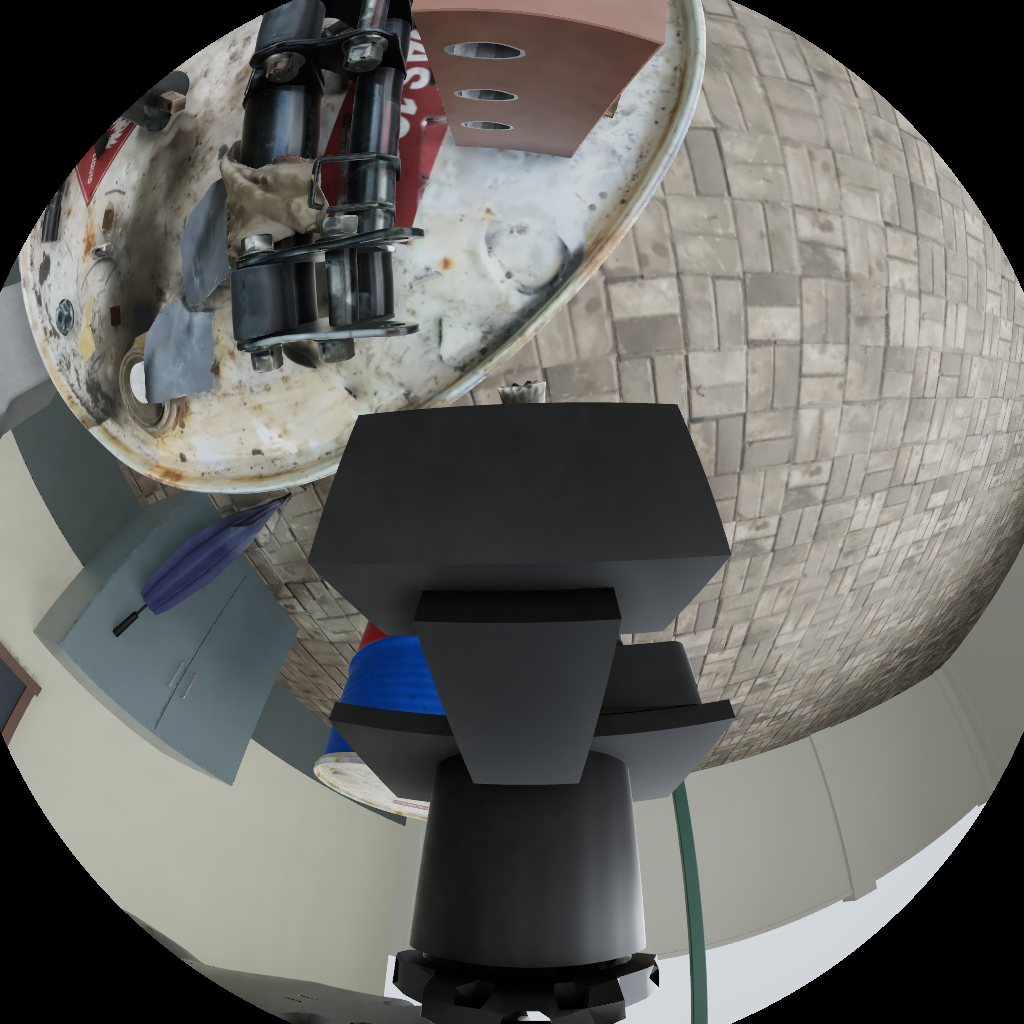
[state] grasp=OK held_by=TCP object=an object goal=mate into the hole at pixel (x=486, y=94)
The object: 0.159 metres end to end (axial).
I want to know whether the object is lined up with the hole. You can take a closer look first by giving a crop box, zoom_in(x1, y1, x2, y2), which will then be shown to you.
zoom_in(340, 0, 780, 440)
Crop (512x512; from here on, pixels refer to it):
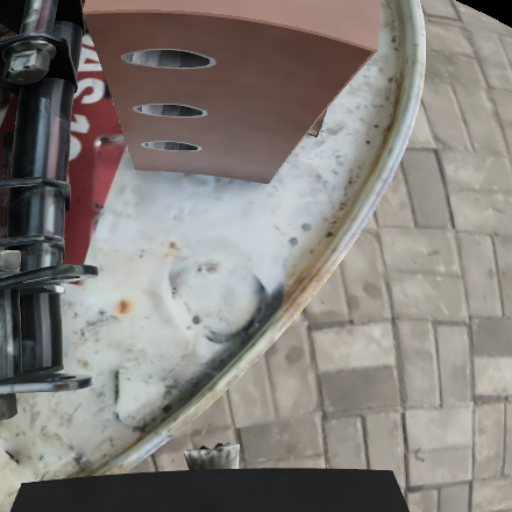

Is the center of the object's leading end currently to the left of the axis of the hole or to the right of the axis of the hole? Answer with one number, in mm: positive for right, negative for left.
23

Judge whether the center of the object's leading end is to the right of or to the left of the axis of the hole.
Right

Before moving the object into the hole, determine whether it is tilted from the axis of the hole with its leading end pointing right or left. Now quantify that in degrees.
Left, 10°

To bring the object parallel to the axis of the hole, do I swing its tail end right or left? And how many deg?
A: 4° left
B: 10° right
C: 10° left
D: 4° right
C

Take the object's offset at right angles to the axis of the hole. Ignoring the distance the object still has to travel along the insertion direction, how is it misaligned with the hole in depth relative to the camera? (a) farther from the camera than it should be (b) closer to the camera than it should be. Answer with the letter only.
b

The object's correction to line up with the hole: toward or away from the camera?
Away
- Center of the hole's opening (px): [170, 110]
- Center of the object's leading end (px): [211, 445]
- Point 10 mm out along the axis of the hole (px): [165, 136]
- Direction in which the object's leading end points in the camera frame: [-0.06, -0.80, -0.60]
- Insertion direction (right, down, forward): [0.11, -0.82, -0.56]
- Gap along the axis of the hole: 104 mm
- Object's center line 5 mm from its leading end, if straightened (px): [209, 461]
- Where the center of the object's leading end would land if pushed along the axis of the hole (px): [257, 106]
